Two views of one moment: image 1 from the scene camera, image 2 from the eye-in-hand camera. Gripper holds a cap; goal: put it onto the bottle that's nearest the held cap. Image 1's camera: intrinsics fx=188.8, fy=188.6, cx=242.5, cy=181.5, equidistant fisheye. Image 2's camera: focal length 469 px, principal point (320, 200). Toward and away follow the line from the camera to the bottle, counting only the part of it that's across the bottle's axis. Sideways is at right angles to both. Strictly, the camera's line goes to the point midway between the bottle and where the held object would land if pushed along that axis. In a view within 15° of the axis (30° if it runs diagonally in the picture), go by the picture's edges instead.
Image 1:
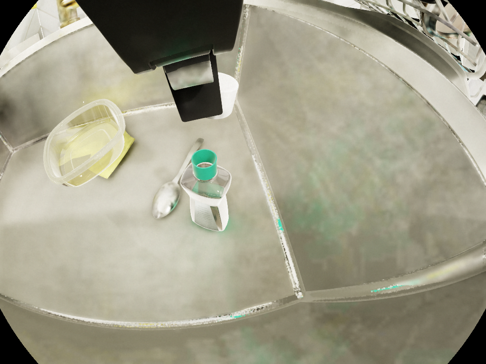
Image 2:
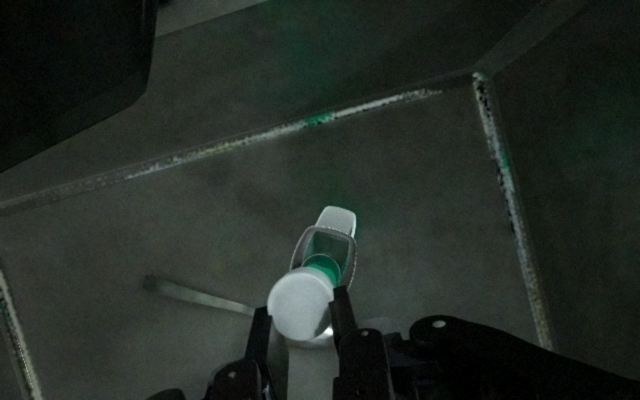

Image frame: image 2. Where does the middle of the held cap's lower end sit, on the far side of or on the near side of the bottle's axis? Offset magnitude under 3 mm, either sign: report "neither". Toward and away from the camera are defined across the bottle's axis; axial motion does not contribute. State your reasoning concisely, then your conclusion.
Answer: Image 2: leading end at (306, 297), bottle at (317, 282)
Image 1: leading end at (212, 107), bottle at (204, 158)
Let g be the gap along the axis, d the offset away from image 2's camera, and s the offset to the right in image 2
s ≈ -2.0 mm
In image 2 it looks 6.8 mm out along the axis: 0.28 g + 0.96 d + 0.01 s = 6.8
In image 1 it looks 30.0 mm out along the axis: 0.66 g + 0.42 d - 0.63 s = 30.0
Solving: g = 47.9 mm, d = -6.9 mm
=> Near side
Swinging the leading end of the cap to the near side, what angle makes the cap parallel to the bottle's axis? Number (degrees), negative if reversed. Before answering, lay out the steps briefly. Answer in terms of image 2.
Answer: Leading end at (306, 297)
10 mm back along its center line: (303, 302)
If it were straight, that would be at (302, 306)
The difference has a component of 3.5 px to the near side
At about 2.73 px/mm, that's 3.5 / 2.73 = 1.3 mm
Its tail end leans asin(1.3 / 10) = 7° that way, so its leading end points to the far side
=> 7
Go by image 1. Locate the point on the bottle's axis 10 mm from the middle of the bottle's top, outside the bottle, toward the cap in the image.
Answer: (203, 149)
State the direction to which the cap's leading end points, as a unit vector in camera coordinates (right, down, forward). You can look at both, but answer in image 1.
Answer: [-0.24, 0.53, 0.82]
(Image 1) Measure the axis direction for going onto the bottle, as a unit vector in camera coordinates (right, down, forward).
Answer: [-0.11, 0.55, 0.83]
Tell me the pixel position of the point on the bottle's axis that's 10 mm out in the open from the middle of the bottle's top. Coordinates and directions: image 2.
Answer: (314, 288)
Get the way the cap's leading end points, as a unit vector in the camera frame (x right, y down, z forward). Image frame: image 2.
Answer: [0.08, 0.04, 1.00]
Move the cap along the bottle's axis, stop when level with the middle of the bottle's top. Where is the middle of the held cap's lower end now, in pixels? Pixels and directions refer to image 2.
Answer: (318, 267)
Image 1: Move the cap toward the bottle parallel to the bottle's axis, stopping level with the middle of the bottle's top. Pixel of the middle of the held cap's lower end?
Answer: (213, 159)
